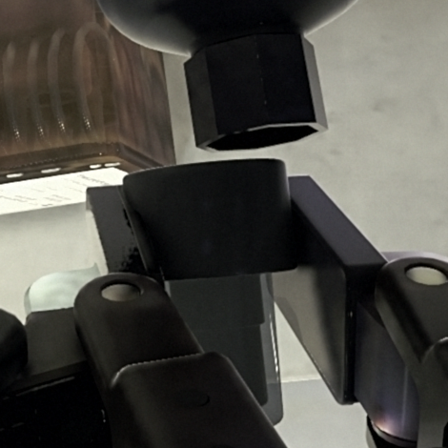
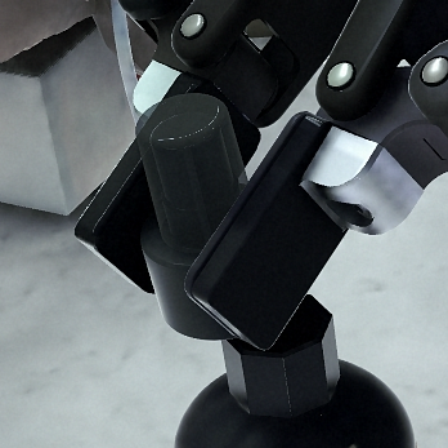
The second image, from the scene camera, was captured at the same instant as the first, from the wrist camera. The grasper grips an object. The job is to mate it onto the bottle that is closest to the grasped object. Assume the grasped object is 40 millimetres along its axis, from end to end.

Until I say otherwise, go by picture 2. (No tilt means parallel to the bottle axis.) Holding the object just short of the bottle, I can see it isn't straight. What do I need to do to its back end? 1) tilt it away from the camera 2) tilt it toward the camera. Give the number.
1
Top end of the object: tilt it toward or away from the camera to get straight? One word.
away
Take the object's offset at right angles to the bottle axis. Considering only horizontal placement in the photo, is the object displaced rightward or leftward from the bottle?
It's displaced leftward.
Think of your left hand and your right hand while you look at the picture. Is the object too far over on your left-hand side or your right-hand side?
It's too far over on the left-hand side.
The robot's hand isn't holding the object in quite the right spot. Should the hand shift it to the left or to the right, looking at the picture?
It should shift it to the right.
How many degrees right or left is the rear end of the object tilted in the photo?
5° left.
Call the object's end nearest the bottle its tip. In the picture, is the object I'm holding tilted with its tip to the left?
No
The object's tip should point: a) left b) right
a
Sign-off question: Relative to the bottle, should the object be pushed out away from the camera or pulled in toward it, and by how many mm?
In toward the camera, 6 mm
